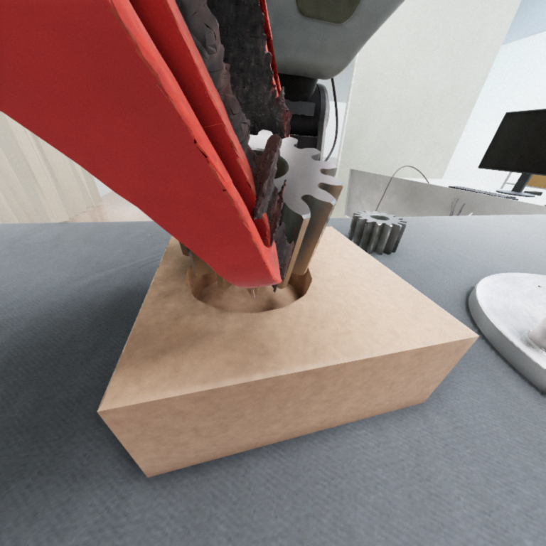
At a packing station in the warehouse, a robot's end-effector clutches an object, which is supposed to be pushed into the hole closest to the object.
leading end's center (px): x=250, y=239
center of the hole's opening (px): x=250, y=270
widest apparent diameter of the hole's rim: 126 px
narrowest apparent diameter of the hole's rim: 67 px
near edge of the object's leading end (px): x=248, y=295
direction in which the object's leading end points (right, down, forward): [-0.14, 0.60, 0.79]
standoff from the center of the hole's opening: 12.2 mm
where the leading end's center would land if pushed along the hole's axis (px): x=250, y=271
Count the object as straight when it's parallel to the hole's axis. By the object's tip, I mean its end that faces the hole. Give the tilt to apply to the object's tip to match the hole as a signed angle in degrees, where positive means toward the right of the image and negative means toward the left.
+3.1°
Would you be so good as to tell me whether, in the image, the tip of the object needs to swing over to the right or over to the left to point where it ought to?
It needs to swing 3.1° over to the right.
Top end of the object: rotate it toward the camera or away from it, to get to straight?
Away
